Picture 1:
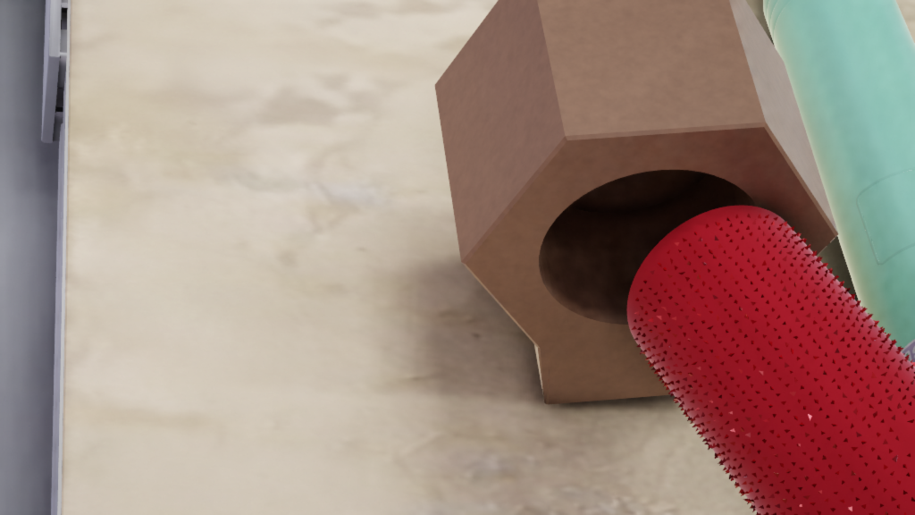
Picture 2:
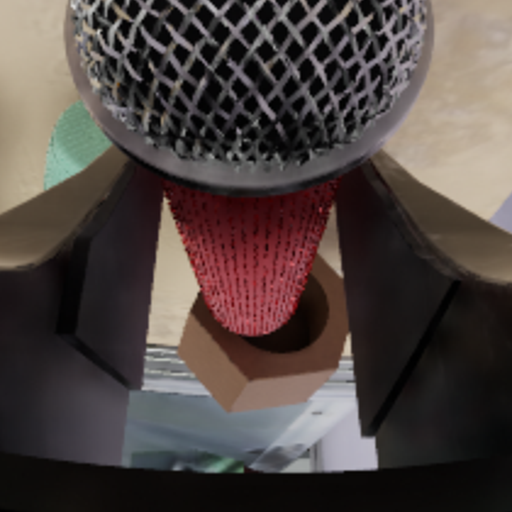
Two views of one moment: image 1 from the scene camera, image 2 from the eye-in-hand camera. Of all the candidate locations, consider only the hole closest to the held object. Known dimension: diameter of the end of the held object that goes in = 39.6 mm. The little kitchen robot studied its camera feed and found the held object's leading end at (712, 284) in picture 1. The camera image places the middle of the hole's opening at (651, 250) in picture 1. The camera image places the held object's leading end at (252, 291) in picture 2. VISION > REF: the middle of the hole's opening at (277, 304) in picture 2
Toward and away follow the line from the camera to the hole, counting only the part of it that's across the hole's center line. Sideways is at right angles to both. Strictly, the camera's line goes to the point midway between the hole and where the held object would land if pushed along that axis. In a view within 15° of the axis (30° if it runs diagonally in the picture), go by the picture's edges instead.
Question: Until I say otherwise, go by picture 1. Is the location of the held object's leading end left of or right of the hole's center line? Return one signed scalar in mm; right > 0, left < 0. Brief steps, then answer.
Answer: Leading end at (712, 284), hole at (651, 250)
Gap along the axis ≈ 6.0 mm
Pushed straight in, it lands at (706, 261)
Its miss has a component of 50.5 px right
Scale that way ≈ 5.07 px/mm
Offset = 50.5 / 5.07 = 10.0 mm
Answer: 10.0

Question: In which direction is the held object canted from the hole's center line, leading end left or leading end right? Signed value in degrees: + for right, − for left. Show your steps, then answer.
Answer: Leading end at (712, 284)
50 mm back along its center line: (834, 437)
If it were straight, that would be at (765, 490)
The difference has a component of 79.1 px right
At about 5.6 px/mm, that's 79.1 / 5.6 = 14.1 mm
Its tail end leans asin(14.1 / 50) = 16° that way, so its leading end points left
Answer: -16

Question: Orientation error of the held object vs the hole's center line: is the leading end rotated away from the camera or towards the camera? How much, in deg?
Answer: Away, 9°

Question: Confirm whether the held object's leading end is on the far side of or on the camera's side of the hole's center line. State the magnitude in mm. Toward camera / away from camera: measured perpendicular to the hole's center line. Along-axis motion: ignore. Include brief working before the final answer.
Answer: Picture 1: leading end at (712, 284), hole at (651, 250)
Picture 2: leading end at (252, 291), hole at (277, 304)
Let g be the gap along the axis, d the offset away from picture 1's camera, and s the offset to the right in picture 1
s ≈ 10.0 mm
In picture 1 it looks 9.3 mm out along the axis: 0.76 g + 0.66 d - 0.01 s = 9.3
In picture 2 it looks -11.9 mm across the axis (right is positive): -0.8 d - 0.6 s = -11.9
Solving: g = 6.0 mm, d = 7.4 mm
Answer: Far side, 7.4 mm
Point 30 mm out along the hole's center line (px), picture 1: (679, 367)
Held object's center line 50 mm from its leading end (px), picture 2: (251, 265)
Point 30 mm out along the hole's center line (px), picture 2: (295, 274)
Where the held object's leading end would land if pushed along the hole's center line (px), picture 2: (249, 297)
